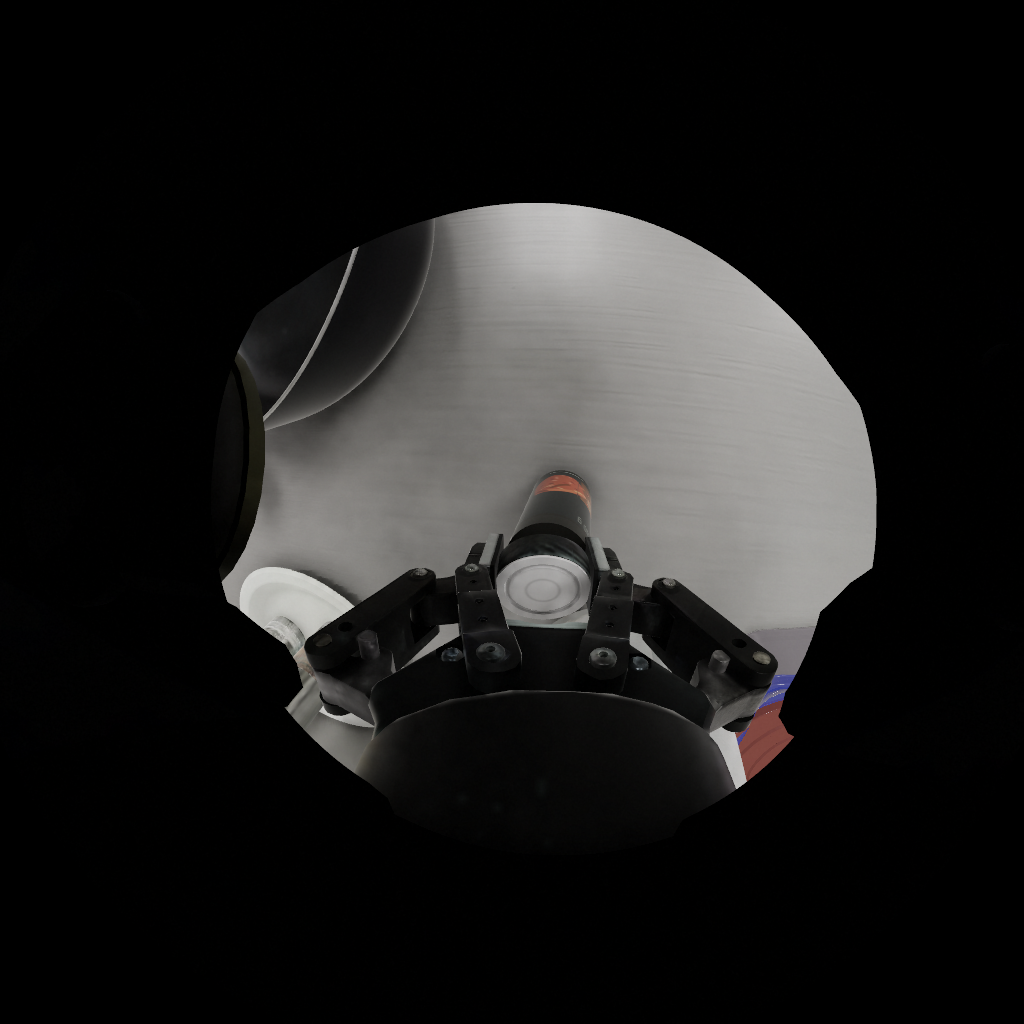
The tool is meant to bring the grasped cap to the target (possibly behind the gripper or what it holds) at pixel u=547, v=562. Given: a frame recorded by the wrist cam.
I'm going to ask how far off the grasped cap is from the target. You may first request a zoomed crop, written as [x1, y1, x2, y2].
[480, 440, 680, 640]
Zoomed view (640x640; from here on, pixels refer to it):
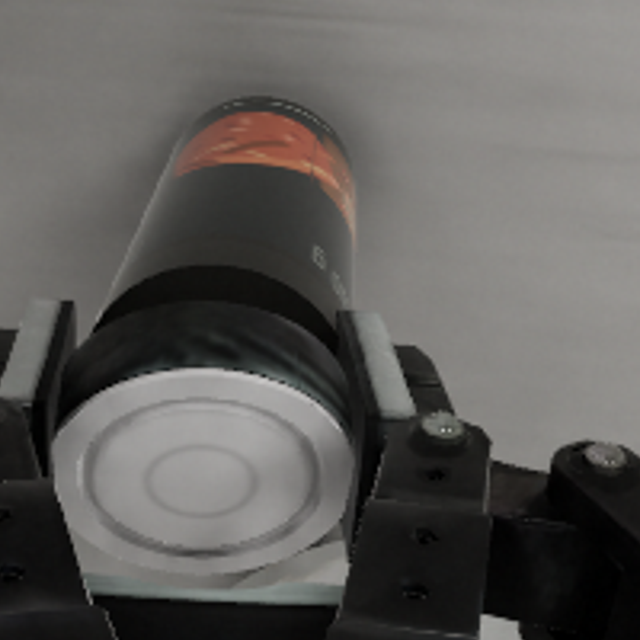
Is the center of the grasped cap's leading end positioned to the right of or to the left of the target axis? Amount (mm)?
1.1 mm left
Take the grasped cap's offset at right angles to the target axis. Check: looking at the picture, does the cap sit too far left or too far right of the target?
Too far left
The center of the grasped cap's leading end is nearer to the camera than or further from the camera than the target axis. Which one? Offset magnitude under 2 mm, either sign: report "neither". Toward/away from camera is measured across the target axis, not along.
Nearer
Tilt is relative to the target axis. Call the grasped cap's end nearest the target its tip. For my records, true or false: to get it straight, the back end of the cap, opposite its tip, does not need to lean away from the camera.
True
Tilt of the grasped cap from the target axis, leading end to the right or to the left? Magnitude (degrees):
9° left
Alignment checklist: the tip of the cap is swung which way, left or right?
left
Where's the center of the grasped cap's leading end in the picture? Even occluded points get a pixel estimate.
(202, 411)
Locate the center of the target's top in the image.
(215, 390)
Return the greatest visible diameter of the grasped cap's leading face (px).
295
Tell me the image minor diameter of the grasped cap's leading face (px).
203
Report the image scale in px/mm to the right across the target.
6.9
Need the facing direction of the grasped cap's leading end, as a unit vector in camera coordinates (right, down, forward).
[0.07, -0.62, 0.78]
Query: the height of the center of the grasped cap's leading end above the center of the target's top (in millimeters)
12.2
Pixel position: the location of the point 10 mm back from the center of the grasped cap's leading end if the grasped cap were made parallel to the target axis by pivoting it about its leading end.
(192, 450)
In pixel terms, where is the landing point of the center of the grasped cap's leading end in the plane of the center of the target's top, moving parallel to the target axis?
(212, 368)
